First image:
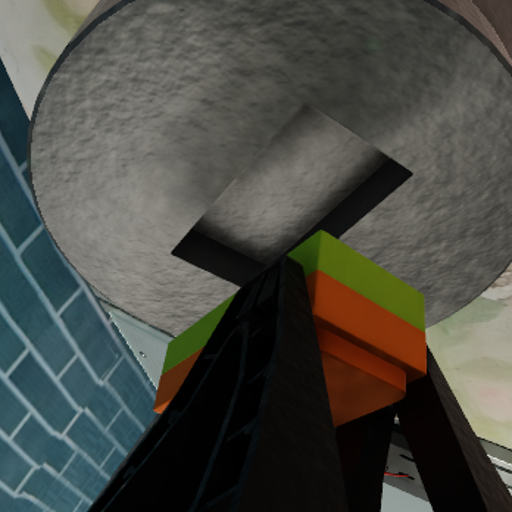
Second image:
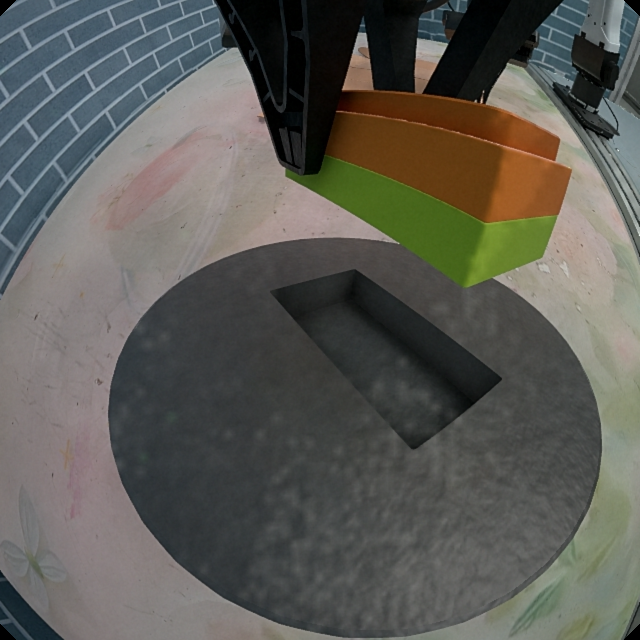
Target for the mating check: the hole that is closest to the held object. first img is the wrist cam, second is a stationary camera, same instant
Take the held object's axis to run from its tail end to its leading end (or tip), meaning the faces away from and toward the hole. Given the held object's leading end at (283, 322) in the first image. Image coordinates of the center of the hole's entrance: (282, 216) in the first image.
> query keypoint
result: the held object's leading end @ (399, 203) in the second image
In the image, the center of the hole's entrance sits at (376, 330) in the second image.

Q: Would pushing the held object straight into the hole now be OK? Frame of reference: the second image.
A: Not yet. Tilt the held object's tail end 4.1° away from the camera, pivoting on its leading end. Twist it 2.5° counterclockwise, as seen from its tail end. Then slide it straight in.
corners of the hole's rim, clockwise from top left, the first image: (305, 101), (414, 173), (266, 299), (169, 253)
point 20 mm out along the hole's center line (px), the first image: (279, 270)
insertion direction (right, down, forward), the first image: [0.00, -0.75, 0.66]
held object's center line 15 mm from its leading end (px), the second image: (408, 141)
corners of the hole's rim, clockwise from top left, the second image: (268, 291), (355, 268), (503, 378), (413, 451)
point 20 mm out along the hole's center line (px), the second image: (387, 267)
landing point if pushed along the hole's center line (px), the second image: (378, 327)
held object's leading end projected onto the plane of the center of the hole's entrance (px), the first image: (288, 216)
